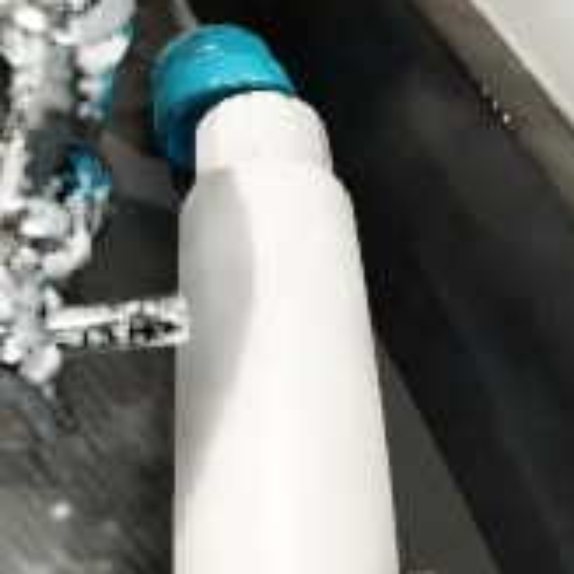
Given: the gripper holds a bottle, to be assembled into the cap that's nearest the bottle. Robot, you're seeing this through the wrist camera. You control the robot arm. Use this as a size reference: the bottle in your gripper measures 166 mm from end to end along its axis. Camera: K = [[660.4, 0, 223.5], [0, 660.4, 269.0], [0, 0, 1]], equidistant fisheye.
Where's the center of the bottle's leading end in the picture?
[260, 139]

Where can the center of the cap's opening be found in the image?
[232, 132]

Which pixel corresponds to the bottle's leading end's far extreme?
[271, 181]

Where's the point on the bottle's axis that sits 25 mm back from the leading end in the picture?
[266, 216]

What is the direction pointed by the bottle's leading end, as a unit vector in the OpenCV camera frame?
[-0.02, -0.84, 0.55]

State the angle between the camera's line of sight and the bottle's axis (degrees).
46

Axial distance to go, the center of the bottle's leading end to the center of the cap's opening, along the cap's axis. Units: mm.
7.5 mm

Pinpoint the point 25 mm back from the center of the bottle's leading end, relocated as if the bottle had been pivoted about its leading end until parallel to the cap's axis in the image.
[289, 220]

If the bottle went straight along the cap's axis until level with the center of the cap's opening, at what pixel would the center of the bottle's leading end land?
[253, 118]

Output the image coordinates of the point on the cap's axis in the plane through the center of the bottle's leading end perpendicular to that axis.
[239, 153]

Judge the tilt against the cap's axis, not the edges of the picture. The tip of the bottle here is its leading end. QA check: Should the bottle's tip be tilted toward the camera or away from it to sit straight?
The tip should be tilted 9° toward the camera.

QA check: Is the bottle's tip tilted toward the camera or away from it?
The tip is tilted 9° away from the camera.

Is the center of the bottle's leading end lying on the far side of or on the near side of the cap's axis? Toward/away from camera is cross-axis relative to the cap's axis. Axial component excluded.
near side

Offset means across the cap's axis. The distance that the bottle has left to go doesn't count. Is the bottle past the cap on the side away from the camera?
No

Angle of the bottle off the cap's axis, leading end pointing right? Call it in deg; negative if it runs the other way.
11

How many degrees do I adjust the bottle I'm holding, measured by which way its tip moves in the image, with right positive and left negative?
-11°
